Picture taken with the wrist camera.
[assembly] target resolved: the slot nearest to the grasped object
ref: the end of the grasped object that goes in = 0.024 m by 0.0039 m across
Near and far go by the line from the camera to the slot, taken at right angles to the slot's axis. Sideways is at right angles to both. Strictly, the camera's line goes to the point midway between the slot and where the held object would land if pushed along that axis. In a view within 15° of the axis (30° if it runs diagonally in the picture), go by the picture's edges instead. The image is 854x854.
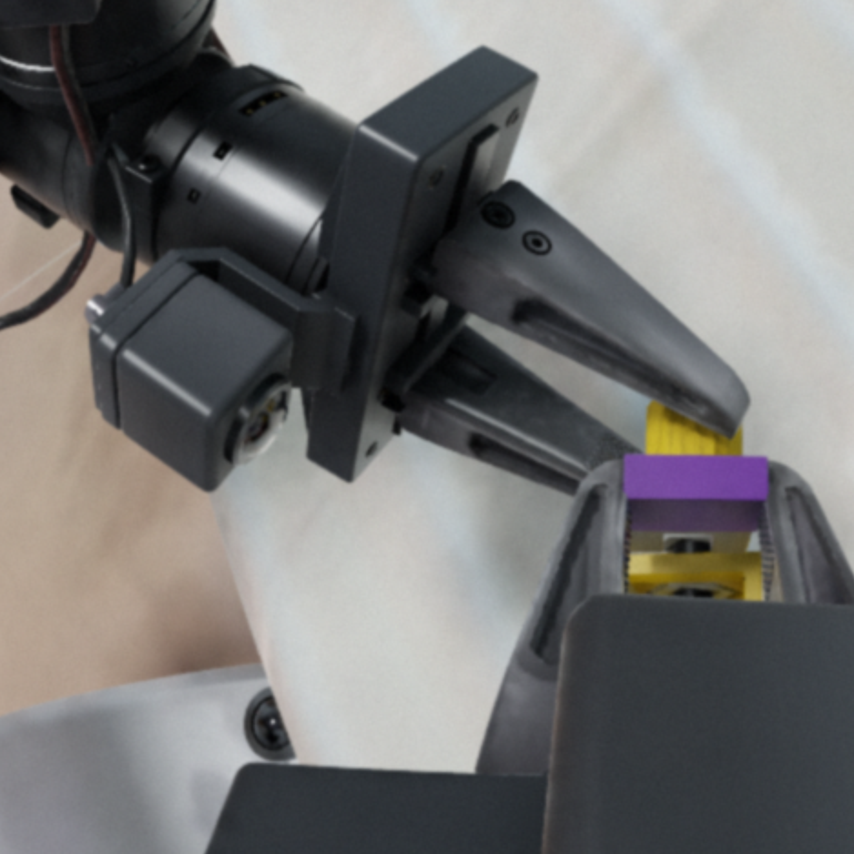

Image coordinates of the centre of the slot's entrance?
x=685, y=588
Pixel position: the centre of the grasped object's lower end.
x=685, y=548
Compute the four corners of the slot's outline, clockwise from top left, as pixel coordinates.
x=627, y=575, x=744, y=572, x=744, y=601, x=627, y=604
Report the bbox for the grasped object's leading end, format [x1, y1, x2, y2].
[630, 541, 740, 555]
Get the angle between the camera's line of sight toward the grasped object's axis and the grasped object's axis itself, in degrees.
16
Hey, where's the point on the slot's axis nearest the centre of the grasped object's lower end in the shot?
x=680, y=579
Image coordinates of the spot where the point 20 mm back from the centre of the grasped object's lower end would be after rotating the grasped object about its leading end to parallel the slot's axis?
x=672, y=518
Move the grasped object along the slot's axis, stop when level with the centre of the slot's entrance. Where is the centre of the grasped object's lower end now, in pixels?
x=690, y=557
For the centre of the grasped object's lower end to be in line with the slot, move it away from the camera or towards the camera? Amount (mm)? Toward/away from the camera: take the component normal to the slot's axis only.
5.6 mm towards
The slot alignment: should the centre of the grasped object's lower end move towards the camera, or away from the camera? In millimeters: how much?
5.6 mm towards
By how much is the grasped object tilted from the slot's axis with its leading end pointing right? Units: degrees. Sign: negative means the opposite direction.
-9
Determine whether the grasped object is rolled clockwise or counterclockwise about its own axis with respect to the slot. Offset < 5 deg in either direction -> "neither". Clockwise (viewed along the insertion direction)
neither
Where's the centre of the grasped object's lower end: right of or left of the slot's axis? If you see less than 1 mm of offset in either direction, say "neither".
Right
